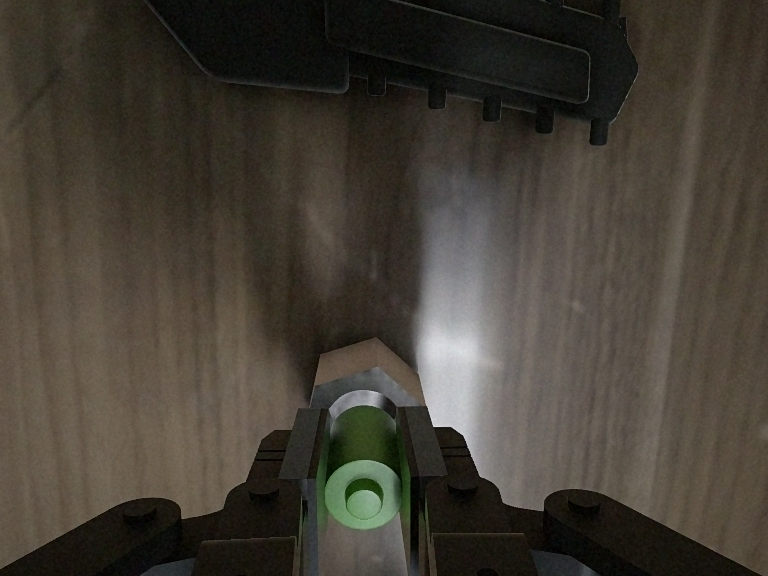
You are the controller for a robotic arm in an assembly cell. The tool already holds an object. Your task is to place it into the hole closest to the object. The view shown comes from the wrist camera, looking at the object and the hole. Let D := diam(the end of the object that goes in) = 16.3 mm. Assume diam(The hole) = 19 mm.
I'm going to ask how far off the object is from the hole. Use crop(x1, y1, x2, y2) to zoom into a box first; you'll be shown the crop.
crop(230, 340, 440, 550)
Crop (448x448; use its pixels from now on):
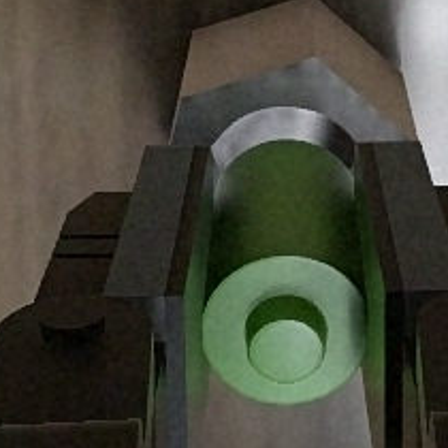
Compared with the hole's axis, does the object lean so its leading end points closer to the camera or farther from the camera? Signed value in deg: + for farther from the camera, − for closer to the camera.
-5
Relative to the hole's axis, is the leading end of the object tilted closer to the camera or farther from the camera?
closer
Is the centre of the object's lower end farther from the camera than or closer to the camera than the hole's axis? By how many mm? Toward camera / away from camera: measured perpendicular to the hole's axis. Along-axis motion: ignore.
farther, 0.4 mm
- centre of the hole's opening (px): (285, 186)
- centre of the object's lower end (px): (286, 204)
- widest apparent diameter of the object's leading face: 146 px
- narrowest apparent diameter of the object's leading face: 130 px
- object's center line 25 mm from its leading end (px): (286, 334)
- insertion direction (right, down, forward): [-0.03, -0.20, 0.98]
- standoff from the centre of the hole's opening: 3.9 mm
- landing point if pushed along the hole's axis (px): (286, 189)
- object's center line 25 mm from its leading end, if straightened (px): (286, 313)
